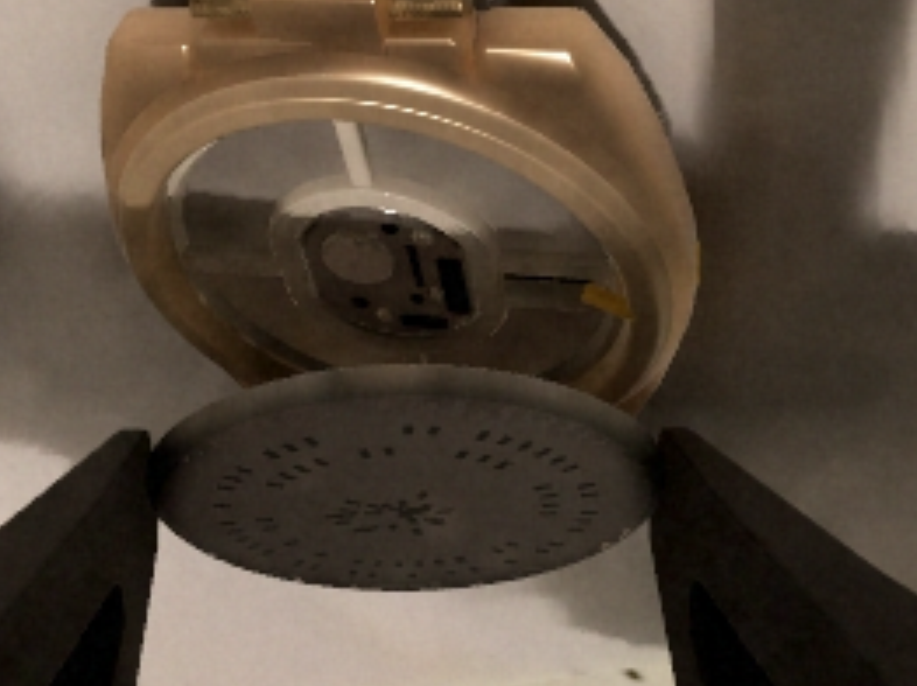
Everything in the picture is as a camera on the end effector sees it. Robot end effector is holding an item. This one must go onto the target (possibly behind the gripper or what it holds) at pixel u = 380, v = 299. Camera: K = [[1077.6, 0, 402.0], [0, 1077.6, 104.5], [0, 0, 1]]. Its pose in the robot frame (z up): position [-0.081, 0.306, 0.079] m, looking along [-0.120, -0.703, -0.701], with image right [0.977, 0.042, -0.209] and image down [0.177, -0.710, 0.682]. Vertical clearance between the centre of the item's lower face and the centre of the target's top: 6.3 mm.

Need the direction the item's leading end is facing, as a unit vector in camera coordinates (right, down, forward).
[-0.01, -0.74, 0.67]

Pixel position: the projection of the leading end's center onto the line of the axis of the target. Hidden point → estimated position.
(364, 357)

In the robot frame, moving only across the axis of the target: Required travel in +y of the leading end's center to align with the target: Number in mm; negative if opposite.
22.7

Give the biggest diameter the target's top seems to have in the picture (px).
561

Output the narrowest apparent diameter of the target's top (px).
324

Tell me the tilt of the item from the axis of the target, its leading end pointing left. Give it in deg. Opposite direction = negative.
13

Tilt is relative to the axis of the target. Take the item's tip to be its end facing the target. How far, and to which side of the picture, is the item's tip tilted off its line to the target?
13° to the left

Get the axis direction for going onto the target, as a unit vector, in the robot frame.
[0.00, 0.00, -1.00]

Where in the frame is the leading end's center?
(405, 487)

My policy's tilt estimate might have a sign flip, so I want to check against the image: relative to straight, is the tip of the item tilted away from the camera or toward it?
The tip is tilted toward the camera.

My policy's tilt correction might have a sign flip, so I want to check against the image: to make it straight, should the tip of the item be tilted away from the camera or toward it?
The tip should be tilted away from the camera.

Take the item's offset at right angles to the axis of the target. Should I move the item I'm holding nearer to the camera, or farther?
I should move it nearer.

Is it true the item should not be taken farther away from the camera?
Yes

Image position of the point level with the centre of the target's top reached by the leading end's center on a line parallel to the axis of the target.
(418, 432)
